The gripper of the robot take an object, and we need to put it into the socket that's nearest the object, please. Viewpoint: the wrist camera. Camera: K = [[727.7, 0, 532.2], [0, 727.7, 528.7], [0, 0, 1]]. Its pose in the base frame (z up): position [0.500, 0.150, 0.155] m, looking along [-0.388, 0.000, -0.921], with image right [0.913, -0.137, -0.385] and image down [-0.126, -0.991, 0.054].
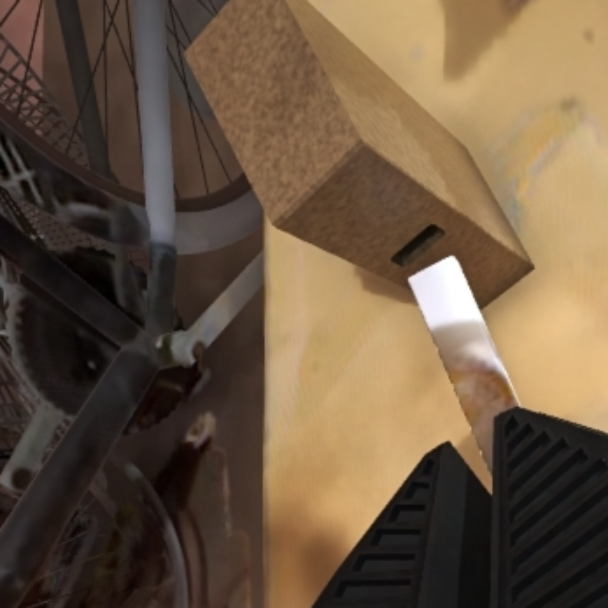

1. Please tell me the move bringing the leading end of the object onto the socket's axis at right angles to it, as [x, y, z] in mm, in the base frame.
[-0.9, -0.4, -2.2]
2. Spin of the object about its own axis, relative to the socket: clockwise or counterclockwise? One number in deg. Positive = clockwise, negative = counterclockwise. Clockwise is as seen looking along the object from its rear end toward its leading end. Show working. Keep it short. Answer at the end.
Across its leading end, its midline runs from (410, 283) to (456, 259)
Matched to the socket, that would run from (413, 285) to (453, 257)
So it's rolled about 13° clockwise
Answer: 13
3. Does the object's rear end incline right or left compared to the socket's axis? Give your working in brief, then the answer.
Leading end at (433, 271)
20 mm back along its center line: (475, 369)
If it were straight, that would be at (484, 364)
The difference has a component of 9.9 px left
At about 5.68 px/mm, that's 9.9 / 5.68 = 1.7 mm
Its rear end leans asin(1.7 / 20) = 5° that way, so its leading end points right
Answer: Left
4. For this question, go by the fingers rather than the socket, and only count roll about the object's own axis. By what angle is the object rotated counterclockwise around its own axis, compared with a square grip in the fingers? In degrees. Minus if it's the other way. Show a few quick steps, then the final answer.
Across its leading end, its midline runs from (410, 283) to (456, 259)
Square in the fingers, that would run from (412, 285) to (454, 257)
So it's rolled about 9° clockwise
Answer: -9
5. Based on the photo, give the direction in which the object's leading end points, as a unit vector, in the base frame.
[-0.30, 0.96, -0.02]
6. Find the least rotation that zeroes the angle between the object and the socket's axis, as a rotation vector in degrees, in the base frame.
[1, 0, 5]
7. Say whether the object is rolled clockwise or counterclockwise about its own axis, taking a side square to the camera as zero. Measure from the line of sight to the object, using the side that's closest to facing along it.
Counterclockwise
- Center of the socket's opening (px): (417, 246)
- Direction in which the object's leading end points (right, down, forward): [-0.39, -0.91, 0.13]
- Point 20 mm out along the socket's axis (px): (467, 336)
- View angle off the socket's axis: 59 degrees
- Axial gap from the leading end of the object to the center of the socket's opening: 7.2 mm
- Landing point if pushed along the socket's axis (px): (415, 239)
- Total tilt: 5 degrees
